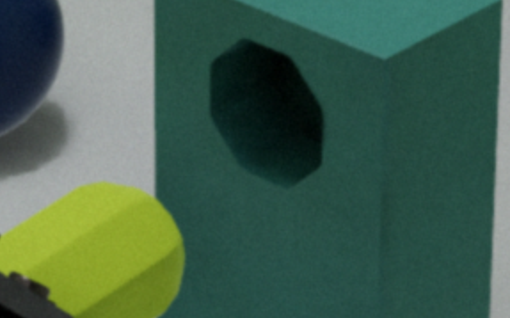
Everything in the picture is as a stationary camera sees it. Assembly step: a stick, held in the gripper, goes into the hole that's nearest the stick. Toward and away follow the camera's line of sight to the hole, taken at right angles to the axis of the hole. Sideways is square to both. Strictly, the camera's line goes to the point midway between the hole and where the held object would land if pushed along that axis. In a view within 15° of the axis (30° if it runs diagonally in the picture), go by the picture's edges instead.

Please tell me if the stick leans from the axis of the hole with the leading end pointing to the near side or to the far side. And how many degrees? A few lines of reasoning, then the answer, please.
If it were straight, the stick would be seen about 51° from end-on
It's seen about 49° from end-on
Its tail end leans 51 - 49 = 2° to the near side, so its leading end points to the far side
Answer: far side, 2 degrees
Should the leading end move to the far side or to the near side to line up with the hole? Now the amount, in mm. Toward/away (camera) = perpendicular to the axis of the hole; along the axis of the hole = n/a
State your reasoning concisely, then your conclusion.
Leading end at x=143, y=235, hole at x=265, y=113
Gap along the axis ≈ 28.1 mm
Pushed straight in, it lands at x=291, y=157
Its miss has a component of 2.7 px to the near side
Scale that way ≈ 5.08 px/mm
Offset = 2.7 / 5.08 = 0.5 mm
Answer: far side, 0.5 mm
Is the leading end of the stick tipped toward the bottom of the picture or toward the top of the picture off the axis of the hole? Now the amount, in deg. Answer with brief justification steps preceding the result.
Leading end at x=143, y=235
10 mm back along its center line: x=92, y=269
If it were straight, that would be at x=87, y=265
The difference has a component of 5.8 px toward the bottom of the picture
At about 8.1 px/mm, that's 5.8 / 8.1 = 0.7 mm
Its tail end leans asin(0.7 / 10) = 4° that way, so its leading end points toward the top of the picture
Answer: up, 4 degrees
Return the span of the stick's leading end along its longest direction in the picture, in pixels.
122 px
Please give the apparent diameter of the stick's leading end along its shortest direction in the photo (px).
79 px
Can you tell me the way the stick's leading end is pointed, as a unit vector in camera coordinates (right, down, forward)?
[0.64, -0.37, 0.68]
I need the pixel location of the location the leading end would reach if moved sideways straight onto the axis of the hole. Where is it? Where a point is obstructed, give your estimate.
x=116, y=190
